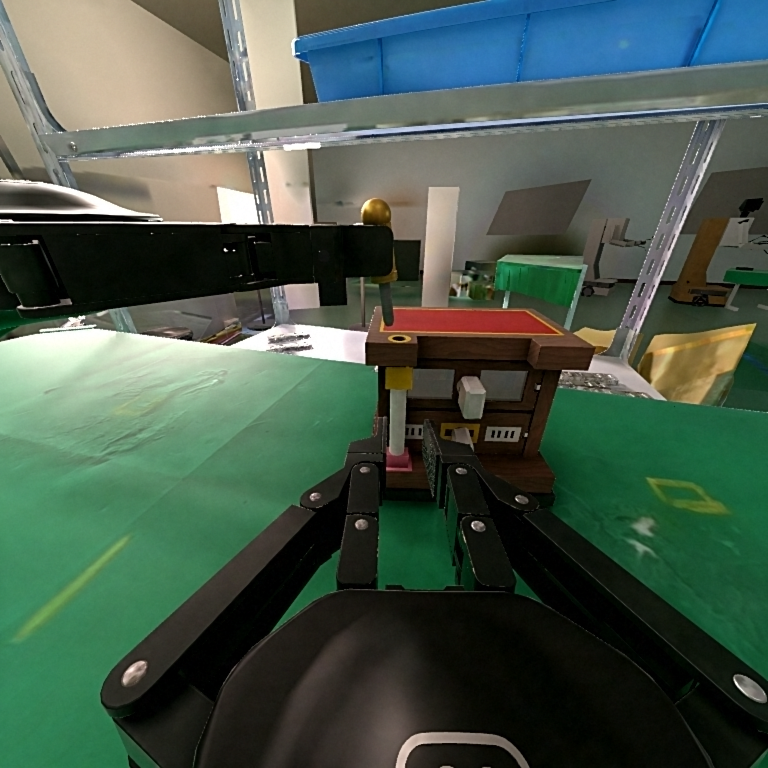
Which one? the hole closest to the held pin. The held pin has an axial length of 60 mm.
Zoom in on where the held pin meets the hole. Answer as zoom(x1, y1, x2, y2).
zoom(360, 270, 460, 370)
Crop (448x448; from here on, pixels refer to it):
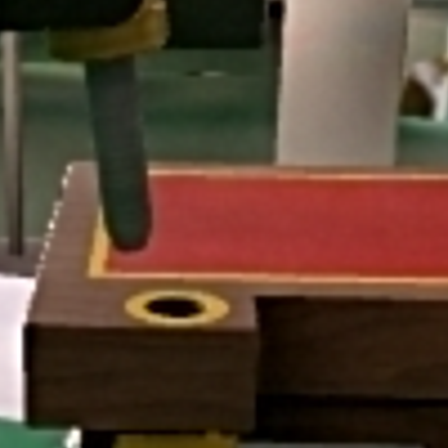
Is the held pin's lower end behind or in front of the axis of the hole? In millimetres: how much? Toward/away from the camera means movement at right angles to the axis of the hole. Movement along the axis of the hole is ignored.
In front, 3.7 mm
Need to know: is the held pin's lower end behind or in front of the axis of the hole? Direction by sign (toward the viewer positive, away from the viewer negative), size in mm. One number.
3.7
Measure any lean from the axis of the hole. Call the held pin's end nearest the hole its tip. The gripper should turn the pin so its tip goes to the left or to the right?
So the tip goes to the left.
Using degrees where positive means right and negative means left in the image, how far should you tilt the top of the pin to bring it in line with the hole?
7°
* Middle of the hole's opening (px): (177, 306)
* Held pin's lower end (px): (131, 248)
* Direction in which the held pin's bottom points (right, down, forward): [0.12, 0.86, 0.50]
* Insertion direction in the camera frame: [-0.01, 0.89, 0.45]
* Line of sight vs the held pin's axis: 71°
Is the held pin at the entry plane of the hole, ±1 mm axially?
No
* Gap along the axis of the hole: 8.6 mm
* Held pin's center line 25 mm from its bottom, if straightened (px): (134, 33)
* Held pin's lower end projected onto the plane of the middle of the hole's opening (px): (130, 315)
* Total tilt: 8°
